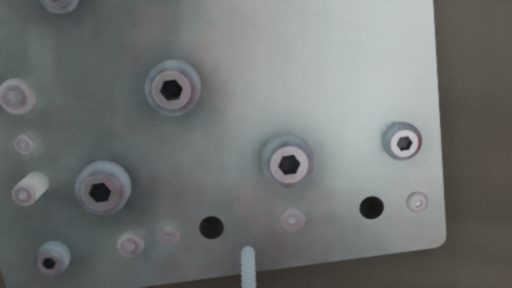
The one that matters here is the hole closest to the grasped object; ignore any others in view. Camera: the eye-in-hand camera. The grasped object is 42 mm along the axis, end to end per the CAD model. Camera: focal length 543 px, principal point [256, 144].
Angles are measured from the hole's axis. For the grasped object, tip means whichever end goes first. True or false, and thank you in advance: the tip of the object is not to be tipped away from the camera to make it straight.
False
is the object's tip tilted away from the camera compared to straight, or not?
no
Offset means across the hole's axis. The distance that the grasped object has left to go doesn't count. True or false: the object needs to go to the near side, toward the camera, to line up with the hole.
True
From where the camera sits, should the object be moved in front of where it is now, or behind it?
in front
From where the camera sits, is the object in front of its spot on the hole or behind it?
behind
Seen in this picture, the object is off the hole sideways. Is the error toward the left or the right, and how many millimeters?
Toward the right, 9.1 mm
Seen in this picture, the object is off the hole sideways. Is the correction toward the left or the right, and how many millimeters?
Toward the left, 9.1 mm
